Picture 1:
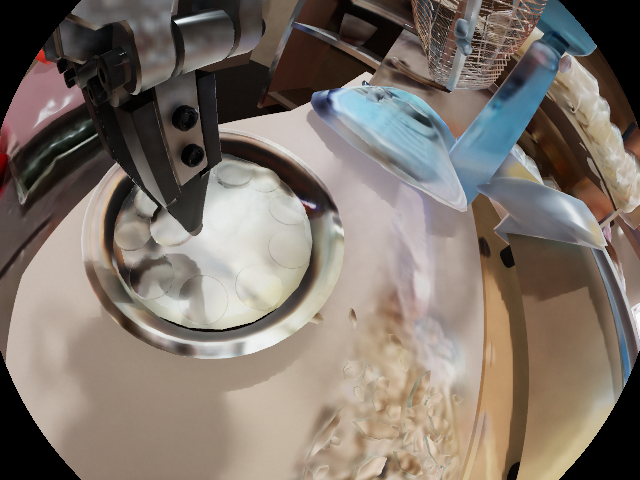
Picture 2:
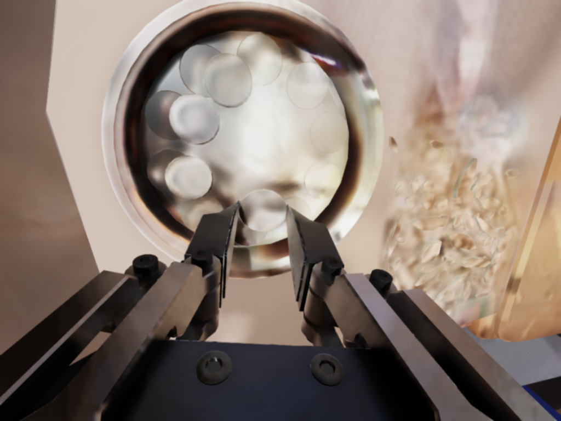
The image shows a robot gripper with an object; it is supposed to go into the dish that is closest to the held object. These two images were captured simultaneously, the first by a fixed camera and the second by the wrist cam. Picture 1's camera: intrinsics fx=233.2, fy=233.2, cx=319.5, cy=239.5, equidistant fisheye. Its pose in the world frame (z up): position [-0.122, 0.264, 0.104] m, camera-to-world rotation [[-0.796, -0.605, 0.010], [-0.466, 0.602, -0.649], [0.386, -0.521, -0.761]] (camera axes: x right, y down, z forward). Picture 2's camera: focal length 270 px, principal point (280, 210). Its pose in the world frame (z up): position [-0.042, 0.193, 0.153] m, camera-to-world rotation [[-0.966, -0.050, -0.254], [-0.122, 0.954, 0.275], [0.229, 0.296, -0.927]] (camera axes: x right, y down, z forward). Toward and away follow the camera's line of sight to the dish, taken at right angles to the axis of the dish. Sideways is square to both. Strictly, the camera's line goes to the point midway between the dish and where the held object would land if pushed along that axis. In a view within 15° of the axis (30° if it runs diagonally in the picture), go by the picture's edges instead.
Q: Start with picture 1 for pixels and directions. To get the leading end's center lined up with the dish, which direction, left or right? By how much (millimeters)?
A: 18.6 mm right
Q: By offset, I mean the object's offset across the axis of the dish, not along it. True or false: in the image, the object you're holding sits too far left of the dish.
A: True
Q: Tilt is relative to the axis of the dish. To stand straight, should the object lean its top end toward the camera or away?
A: away
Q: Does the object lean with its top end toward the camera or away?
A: toward
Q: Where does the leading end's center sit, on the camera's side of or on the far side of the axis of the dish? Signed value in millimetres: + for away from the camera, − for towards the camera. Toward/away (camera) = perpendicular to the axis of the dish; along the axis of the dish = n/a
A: -18.2
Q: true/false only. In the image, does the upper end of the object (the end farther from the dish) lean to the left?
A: true
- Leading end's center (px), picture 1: (176, 220)
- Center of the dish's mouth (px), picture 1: (214, 205)
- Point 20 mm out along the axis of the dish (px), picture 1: (216, 177)
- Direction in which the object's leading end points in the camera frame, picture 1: [-0.14, 0.43, 0.89]
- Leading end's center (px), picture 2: (262, 210)
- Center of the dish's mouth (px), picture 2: (259, 156)
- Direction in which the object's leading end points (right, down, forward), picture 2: [-0.05, -0.52, 0.85]
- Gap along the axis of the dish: 13.6 mm
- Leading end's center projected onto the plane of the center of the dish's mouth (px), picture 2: (258, 202)
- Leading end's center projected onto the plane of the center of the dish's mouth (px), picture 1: (179, 237)
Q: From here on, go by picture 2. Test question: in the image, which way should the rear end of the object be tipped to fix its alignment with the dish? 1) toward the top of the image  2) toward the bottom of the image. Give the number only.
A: 1
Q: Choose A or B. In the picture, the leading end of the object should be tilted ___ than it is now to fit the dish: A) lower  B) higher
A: A
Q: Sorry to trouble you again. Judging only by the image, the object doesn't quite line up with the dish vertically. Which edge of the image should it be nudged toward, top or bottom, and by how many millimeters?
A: Top, 26.0 mm
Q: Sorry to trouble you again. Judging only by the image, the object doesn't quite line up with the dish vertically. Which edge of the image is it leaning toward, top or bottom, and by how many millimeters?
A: Bottom, 26.0 mm
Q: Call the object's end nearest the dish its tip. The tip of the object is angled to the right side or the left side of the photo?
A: It is angled to the right side.
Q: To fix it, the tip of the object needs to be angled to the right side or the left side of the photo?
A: It needs to be angled to the left side.
